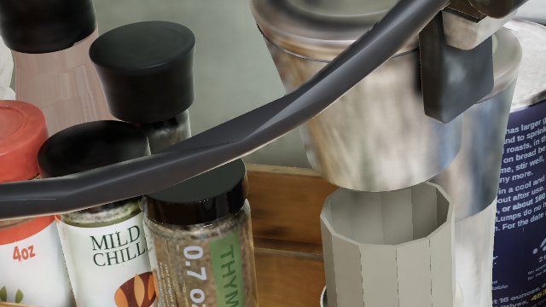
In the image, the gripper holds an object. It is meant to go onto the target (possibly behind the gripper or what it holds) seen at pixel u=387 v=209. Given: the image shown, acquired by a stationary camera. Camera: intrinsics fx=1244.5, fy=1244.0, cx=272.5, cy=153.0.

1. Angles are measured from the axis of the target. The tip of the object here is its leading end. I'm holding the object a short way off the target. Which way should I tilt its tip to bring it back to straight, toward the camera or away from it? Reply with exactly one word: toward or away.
toward
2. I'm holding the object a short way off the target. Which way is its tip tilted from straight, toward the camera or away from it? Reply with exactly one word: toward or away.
away
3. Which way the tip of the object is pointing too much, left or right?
It points too much to the right.
